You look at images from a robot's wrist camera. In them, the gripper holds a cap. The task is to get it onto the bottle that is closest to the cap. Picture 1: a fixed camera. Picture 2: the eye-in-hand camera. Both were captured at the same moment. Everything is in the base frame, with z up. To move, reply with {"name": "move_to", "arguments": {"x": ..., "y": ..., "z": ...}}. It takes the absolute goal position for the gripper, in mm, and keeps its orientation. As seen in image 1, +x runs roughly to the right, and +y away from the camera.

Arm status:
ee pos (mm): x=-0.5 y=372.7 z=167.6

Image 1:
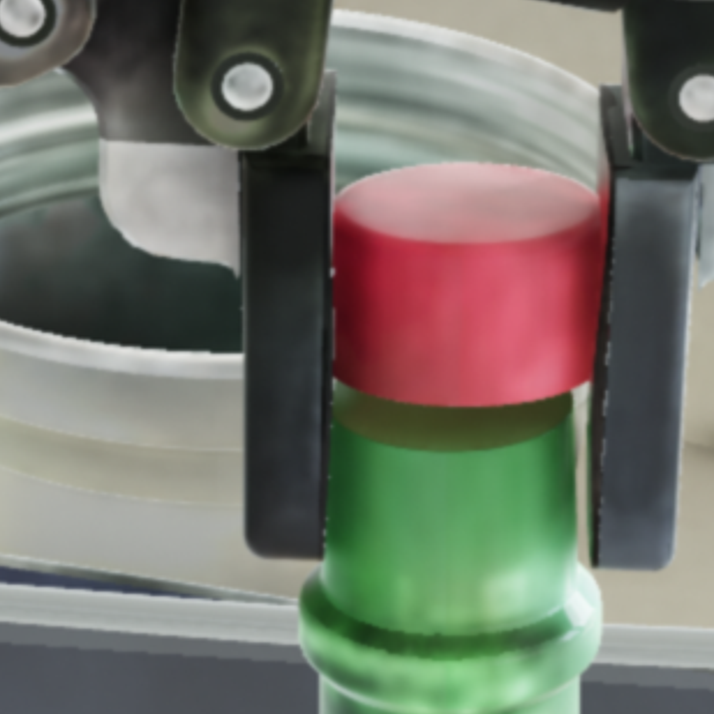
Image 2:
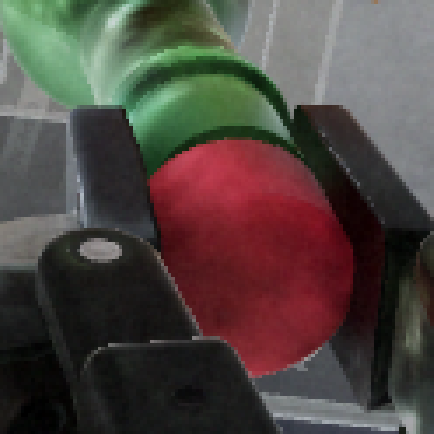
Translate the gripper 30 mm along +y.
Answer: {"name": "move_to", "arguments": {"x": -0.5, "y": 402.7, "z": 167.6}}
